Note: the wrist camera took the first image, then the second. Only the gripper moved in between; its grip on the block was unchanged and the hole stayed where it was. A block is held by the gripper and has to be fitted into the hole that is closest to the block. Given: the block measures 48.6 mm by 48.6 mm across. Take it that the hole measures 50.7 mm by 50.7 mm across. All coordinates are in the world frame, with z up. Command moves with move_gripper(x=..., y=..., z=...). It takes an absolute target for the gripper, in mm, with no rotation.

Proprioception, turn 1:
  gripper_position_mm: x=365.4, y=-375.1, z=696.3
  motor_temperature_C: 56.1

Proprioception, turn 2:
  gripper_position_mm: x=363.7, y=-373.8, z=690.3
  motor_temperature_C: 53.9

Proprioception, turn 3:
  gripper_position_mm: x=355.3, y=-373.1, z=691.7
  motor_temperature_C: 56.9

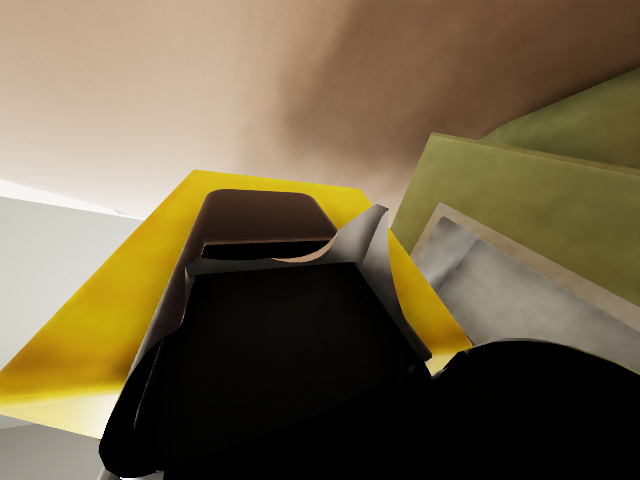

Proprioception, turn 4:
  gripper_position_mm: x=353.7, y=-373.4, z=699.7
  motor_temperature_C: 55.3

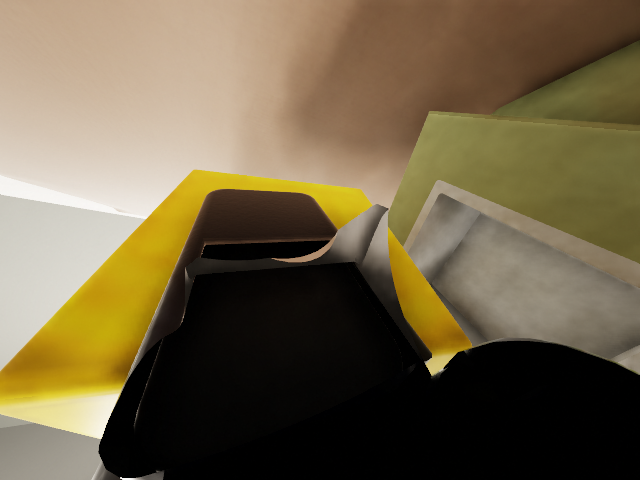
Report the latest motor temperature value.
55.3 C
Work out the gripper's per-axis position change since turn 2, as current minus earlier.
x=-10.0, y=0.4, z=9.4
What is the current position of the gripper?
x=353.7, y=-373.4, z=699.7
